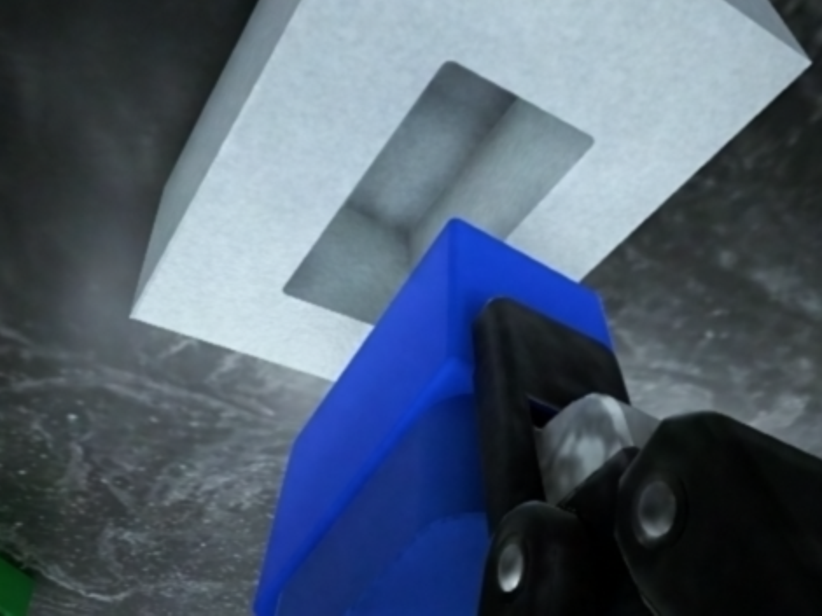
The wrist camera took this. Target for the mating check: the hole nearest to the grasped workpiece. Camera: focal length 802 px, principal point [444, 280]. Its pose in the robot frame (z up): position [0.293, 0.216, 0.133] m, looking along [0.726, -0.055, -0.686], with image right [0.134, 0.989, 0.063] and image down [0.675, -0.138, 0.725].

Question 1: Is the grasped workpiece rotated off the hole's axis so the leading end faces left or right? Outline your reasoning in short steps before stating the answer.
Leading end at [435, 377]
30 mm back along its center line: [431, 499]
If it were straight, that would be at [445, 524]
The difference has a component of 12.4 px left
At about 6.19 px/mm, that's 12.4 / 6.19 = 2.0 mm
Its tail end leans asin(2.0 / 30) = 4° that way, so its leading end points right
So: right
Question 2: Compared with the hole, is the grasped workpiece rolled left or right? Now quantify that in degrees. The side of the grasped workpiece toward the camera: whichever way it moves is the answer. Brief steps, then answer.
Across its leading end, its midline runs from [362, 342] to [504, 410]
Matched to the hole, that would run from [363, 341] to [503, 411]
So it's rolled about 1° left
So: left, 1 degree
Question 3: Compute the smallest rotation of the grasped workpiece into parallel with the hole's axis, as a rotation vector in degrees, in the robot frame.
[-2, 14, 0]
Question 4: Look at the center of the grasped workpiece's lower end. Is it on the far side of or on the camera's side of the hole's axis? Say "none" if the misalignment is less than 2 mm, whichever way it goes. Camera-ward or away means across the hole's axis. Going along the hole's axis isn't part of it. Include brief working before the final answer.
Leading end at [435, 377], hole at [426, 221]
Gap along the axis ≈ 24.4 mm
Pushed straight in, it lands at [429, 283]
Its miss has a component of 62.0 px away from the camera
Scale that way ≈ 3.5 px/mm
Offset = 62.0 / 3.5 = 17.7 mm
So: far side
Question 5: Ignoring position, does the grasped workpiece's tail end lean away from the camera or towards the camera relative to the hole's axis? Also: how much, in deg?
towards, 14 degrees
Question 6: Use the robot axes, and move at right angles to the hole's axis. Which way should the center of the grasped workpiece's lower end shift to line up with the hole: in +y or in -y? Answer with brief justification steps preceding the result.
Move right ≈ 0.4 mm, along [0.10, 1.00, 0.00]
Move away from the camera ≈ -17.7 mm, along [1.00, -0.10, 0.00]
y: 0.4 × 1.0 + -17.7 × -0.1 = 2.2 mm
So: +y
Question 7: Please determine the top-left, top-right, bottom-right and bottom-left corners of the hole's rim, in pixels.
[447, 57], [598, 139], [412, 339], [279, 292]
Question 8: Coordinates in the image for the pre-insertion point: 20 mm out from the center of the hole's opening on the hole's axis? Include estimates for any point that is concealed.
[432, 297]
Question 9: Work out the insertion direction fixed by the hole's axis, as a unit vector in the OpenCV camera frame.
[-0.06, -0.72, 0.69]
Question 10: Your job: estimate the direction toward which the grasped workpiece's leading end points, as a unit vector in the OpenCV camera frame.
[0.01, -0.54, 0.84]
